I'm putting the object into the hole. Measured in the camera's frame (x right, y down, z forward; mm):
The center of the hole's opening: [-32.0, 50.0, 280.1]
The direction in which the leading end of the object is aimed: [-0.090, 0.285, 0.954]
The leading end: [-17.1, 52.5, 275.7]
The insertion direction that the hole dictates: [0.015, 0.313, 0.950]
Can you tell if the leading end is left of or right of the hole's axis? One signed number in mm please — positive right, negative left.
15
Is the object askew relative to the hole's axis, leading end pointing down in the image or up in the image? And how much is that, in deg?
up, 2 degrees
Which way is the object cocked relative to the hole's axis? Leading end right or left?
left
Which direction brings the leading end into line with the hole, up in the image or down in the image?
up
